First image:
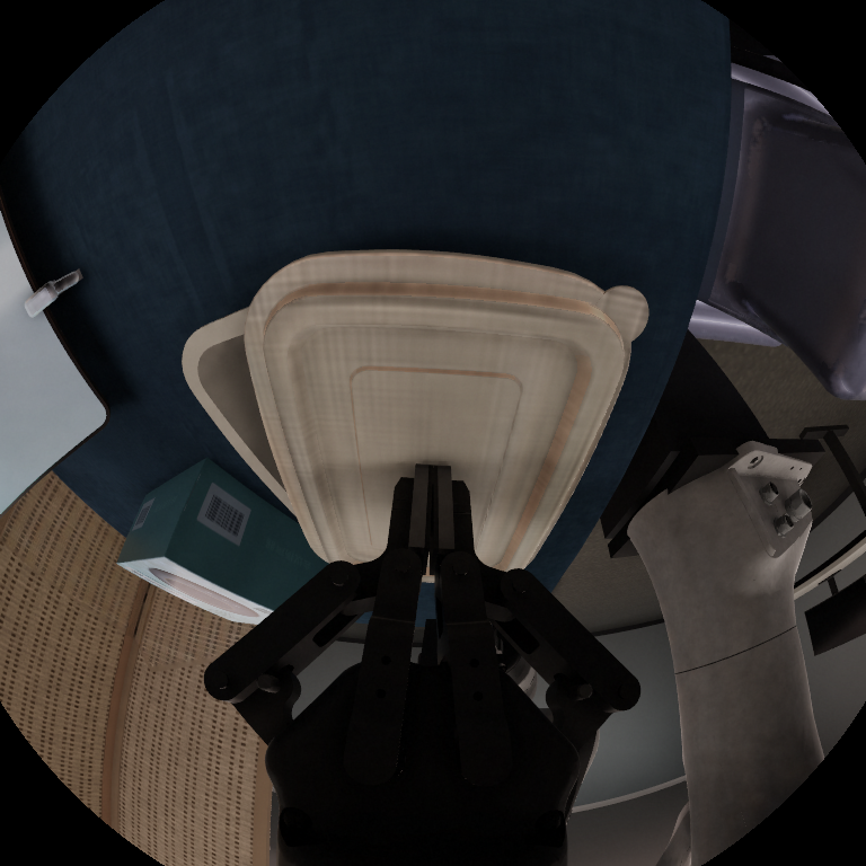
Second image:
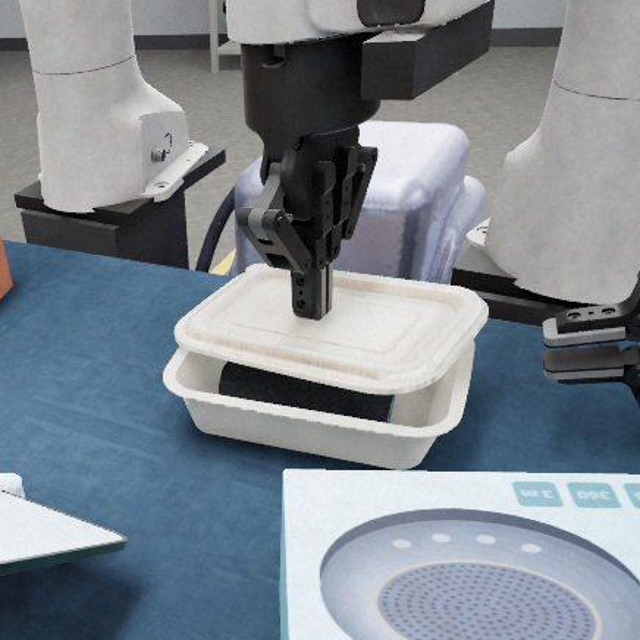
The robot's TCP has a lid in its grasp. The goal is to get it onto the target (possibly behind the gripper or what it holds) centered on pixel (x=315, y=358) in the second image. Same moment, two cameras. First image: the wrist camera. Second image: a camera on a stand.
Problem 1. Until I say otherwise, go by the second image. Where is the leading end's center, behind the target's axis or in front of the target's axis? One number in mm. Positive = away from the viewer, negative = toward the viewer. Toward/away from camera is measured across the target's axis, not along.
28.6
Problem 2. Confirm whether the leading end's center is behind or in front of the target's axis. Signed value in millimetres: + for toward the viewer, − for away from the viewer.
-28.6
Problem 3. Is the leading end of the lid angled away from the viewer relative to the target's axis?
no
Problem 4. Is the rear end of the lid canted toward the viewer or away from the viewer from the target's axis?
away
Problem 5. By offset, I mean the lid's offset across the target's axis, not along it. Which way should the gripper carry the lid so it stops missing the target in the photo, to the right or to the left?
It should carry it to the left.
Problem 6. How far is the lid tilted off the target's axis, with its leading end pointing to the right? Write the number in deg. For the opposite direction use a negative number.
5
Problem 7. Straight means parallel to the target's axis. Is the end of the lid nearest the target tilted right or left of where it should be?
right
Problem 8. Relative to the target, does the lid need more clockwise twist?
No.
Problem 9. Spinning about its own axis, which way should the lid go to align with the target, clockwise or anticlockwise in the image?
It should go anticlockwise.
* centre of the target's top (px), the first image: (370, 473)
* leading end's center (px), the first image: (427, 481)
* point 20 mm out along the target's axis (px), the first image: (364, 510)
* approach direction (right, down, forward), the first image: [0.03, -0.73, 0.68]
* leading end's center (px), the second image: (321, 322)
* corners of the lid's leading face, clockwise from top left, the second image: (154, 343), (255, 265), (506, 299), (417, 406)
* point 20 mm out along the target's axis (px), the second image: (316, 332)
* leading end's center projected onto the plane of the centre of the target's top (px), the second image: (320, 335)
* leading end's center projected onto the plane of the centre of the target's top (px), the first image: (428, 463)
